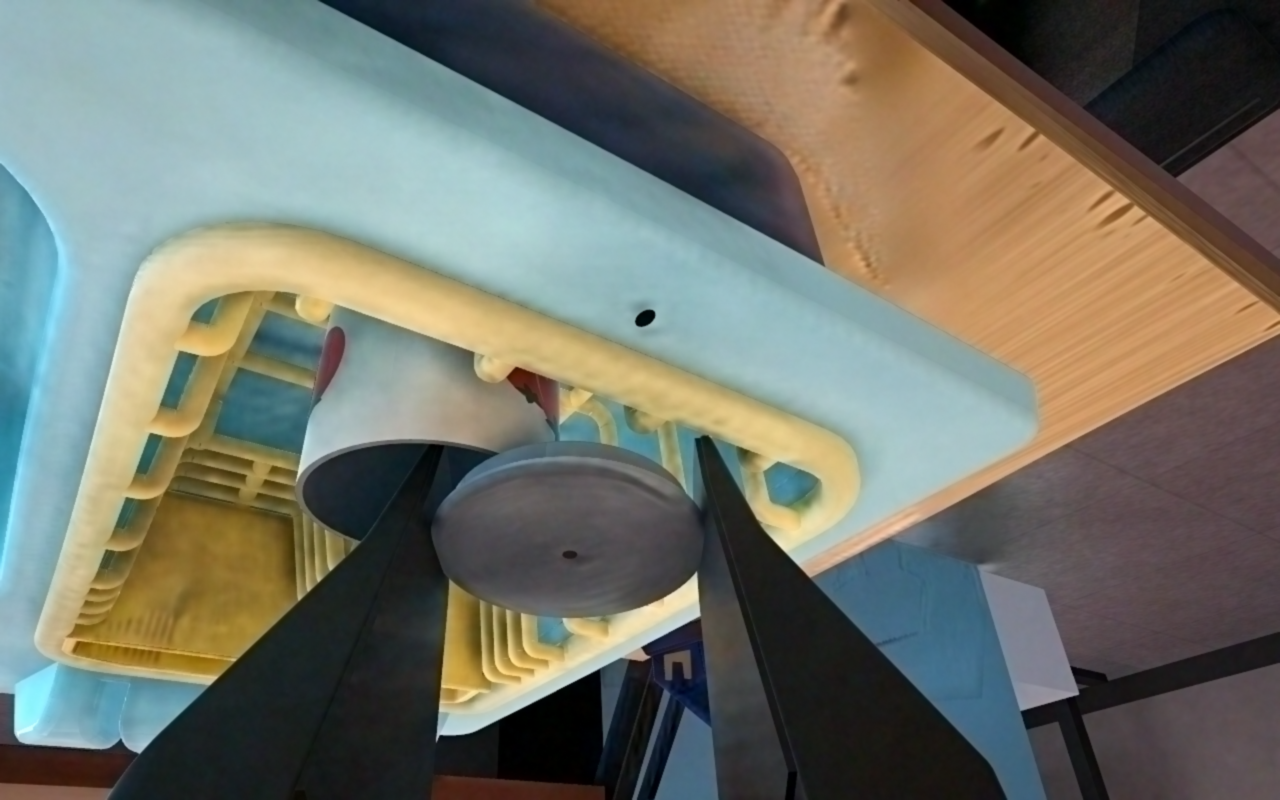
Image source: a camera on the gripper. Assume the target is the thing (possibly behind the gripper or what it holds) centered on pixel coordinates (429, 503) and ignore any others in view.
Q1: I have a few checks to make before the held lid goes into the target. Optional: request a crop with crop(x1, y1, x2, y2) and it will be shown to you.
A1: crop(190, 40, 950, 800)
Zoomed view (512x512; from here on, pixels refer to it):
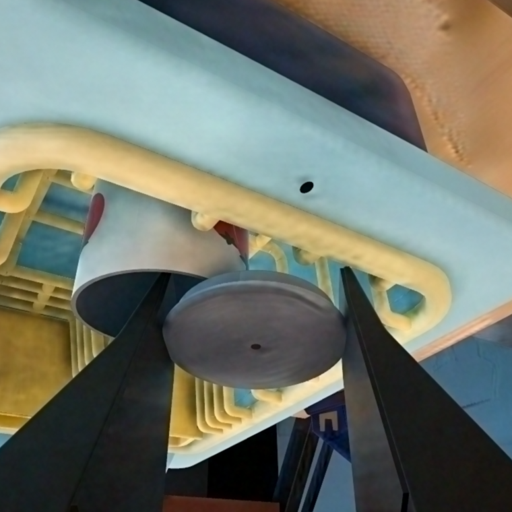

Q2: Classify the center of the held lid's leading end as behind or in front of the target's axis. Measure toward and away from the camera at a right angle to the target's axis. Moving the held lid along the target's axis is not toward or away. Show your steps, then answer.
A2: Leading end at [256, 321], target at [161, 311]
Gap along the axis ≈ 4.2 mm
Pushed straight in, it lands at [256, 306]
Its miss has a component of 7.9 px toward the viewer
Scale that way ≈ 1.8 px/mm
Offset = 7.9 / 1.8 = 4.4 mm
=> In front

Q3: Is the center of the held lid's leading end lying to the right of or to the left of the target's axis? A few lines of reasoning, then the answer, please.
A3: Leading end at [256, 321], target at [161, 311]
Gap along the axis ≈ 4.2 mm
Pushed straight in, it lands at [256, 306]
Its miss has a component of 95.2 px to the right
Scale that way ≈ 3.89 px/mm
Offset = 95.2 / 3.89 = 24.5 mm
=> Right

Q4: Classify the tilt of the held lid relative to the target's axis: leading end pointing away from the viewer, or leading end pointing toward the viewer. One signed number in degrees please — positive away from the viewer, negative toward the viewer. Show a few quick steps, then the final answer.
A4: Leading end at [256, 321]
10 mm back along its center line: [256, 354]
If it were straight, that would be at [257, 357]
The difference has a component of 2.4 px toward the viewer
At about 1.68 px/mm, that's 2.4 / 1.68 = 1.4 mm
Its back end leans asin(1.4 / 10) = 8° that way, so its leading end points away from the viewer
=> 8

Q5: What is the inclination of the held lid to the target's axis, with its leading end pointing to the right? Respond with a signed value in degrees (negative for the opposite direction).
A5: 3
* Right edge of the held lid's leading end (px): [335, 325]
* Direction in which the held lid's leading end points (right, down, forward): [-0.03, -0.73, 0.68]
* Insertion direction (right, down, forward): [-0.05, -0.82, 0.56]
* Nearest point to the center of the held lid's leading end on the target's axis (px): [159, 326]
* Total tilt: 9 degrees
